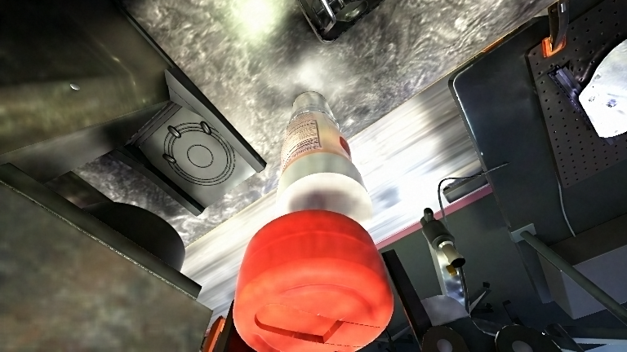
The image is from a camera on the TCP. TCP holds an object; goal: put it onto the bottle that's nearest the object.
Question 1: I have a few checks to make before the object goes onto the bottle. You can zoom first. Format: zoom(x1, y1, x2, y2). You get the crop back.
zoom(190, 92, 450, 352)
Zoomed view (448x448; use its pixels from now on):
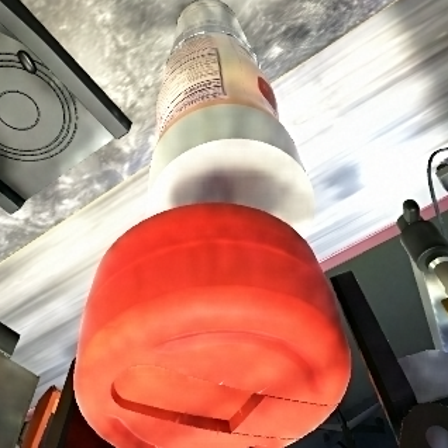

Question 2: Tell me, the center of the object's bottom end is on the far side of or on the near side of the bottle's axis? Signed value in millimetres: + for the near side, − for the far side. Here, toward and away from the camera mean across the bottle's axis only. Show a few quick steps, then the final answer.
Leading end at (207, 295), bottle at (231, 217)
Gap along the axis ≈ 31.0 mm
Pushed straight on, it lands at (205, 231)
Its miss has a component of 12.3 px to the far side
Scale that way ≈ 2.0 px/mm
Offset = 12.3 / 2.0 = 6.2 mm
Answer: -6.2

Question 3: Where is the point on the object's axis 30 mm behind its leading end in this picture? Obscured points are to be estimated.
(213, 392)

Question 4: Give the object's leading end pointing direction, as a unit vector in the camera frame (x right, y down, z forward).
[-0.06, -0.47, 0.88]

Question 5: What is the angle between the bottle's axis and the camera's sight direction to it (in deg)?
39 degrees

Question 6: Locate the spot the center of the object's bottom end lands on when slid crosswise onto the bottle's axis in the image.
(238, 279)
